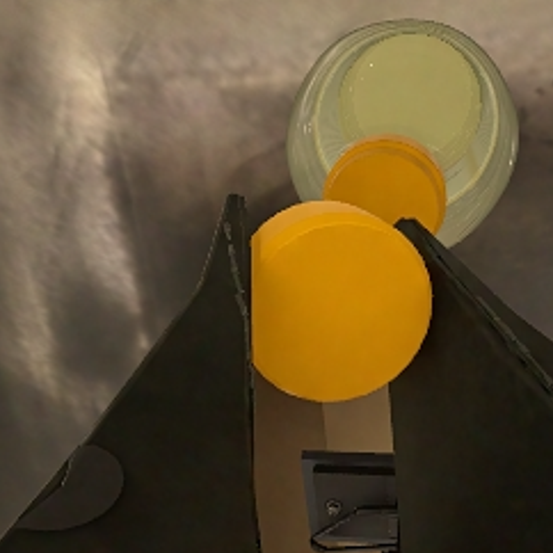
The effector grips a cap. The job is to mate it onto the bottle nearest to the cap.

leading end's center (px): x=321, y=288
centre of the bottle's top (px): x=381, y=211
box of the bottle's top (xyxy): [326, 154, 439, 263]
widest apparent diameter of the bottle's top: 114 px
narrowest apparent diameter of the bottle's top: 109 px
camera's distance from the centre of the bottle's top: 13.7 cm
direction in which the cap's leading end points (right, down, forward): [-0.20, -0.28, 0.94]
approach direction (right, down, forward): [0.16, -0.41, 0.90]
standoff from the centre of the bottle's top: 36.1 mm
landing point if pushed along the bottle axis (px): x=346, y=228

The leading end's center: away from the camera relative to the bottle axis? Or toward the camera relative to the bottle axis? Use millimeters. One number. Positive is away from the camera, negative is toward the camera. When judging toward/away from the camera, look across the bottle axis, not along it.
6.9

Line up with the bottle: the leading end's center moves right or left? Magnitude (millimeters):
right, 6.8 mm

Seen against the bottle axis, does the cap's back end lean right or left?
right

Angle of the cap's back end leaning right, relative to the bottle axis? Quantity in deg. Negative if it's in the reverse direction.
17

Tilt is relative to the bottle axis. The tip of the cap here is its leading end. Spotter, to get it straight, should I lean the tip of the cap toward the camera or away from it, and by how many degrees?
Toward the camera, 14°

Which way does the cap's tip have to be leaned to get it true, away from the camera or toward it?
Toward
